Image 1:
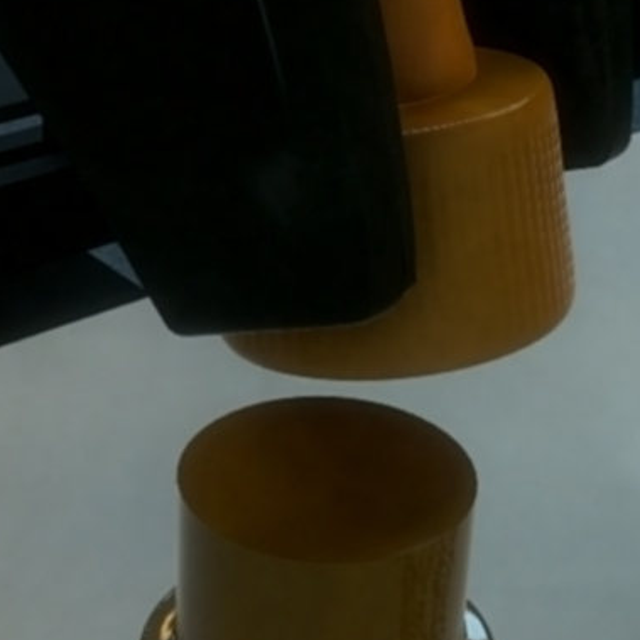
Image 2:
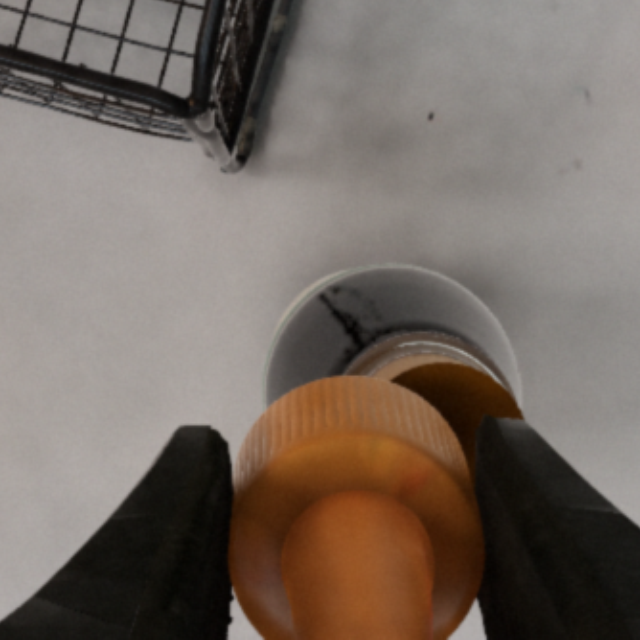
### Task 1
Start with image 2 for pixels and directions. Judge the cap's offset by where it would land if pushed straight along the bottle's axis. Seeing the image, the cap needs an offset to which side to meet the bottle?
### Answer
The right
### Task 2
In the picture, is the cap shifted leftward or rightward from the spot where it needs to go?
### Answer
It's shifted leftward.
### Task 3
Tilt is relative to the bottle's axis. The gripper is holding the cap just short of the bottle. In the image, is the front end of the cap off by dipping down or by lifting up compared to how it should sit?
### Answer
up
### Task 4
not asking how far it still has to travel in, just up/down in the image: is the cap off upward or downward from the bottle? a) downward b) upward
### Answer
a
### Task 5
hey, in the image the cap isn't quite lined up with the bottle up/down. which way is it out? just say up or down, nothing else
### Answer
down
